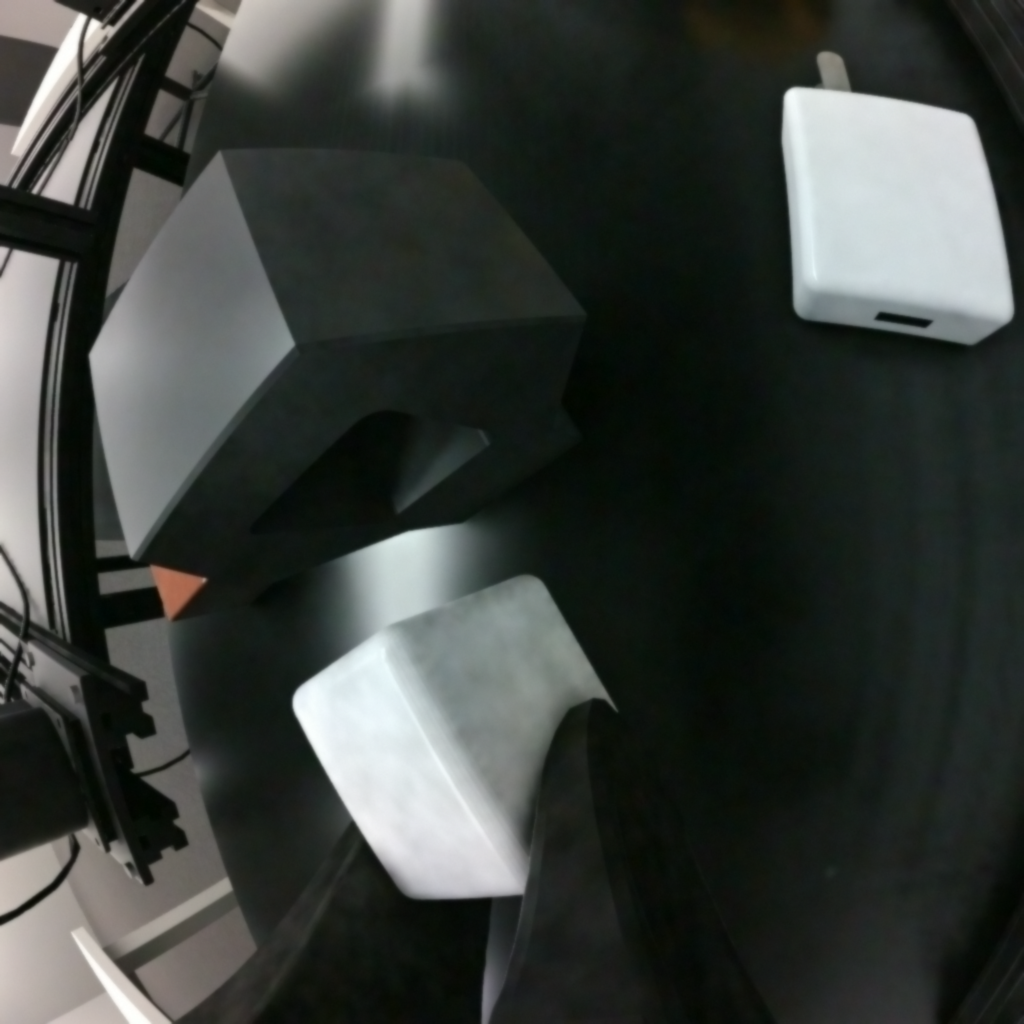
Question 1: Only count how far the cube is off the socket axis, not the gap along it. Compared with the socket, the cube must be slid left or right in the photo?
Right

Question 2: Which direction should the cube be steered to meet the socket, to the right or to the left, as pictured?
It should be steered to the right.

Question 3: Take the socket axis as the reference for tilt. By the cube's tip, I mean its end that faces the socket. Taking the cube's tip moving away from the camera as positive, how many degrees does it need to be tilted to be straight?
-1.5°

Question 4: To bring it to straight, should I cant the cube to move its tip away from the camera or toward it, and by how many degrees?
Tip toward the camera, 1.5°

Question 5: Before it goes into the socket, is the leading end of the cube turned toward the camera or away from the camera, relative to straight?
away
